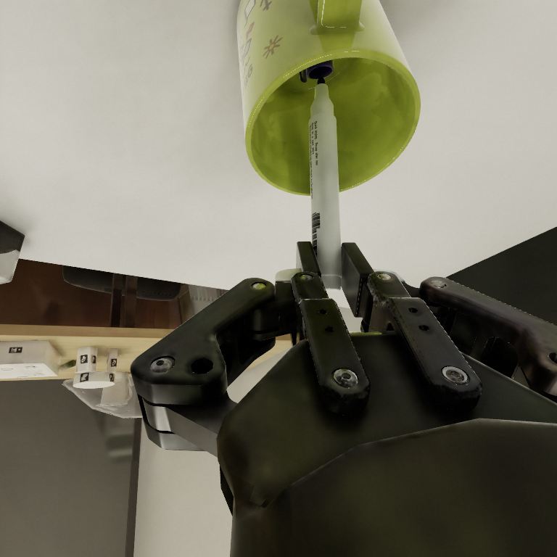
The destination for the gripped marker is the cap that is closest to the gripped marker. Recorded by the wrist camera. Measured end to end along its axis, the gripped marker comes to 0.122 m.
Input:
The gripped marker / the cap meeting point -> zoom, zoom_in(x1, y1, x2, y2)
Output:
zoom_in(260, 30, 360, 130)
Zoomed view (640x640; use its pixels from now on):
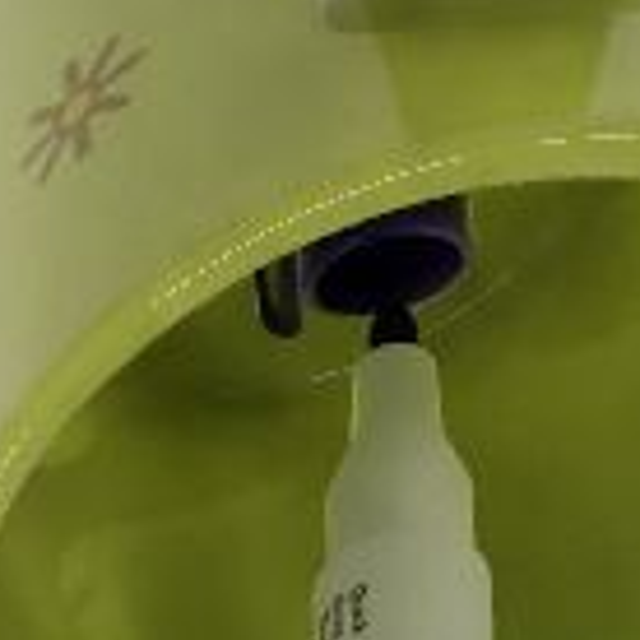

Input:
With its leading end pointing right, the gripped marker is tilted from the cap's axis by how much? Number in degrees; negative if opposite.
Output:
+4.2

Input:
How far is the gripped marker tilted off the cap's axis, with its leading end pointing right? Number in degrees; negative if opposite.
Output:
+4.2

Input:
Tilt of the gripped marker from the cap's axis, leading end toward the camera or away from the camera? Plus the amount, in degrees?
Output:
away, 16.9°

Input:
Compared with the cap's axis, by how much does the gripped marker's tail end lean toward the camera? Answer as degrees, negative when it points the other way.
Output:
+16.9

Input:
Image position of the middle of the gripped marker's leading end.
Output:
x=392, y=299

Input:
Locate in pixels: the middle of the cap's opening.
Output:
x=388, y=275

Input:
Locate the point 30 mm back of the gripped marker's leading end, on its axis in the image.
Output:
x=402, y=605

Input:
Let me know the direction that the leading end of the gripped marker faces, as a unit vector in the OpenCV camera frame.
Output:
[0.00, -0.98, 0.18]

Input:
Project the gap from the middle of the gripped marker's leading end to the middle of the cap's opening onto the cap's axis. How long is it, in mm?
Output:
2.1 mm

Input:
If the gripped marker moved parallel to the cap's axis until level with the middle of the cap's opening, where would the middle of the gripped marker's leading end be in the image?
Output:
x=389, y=274
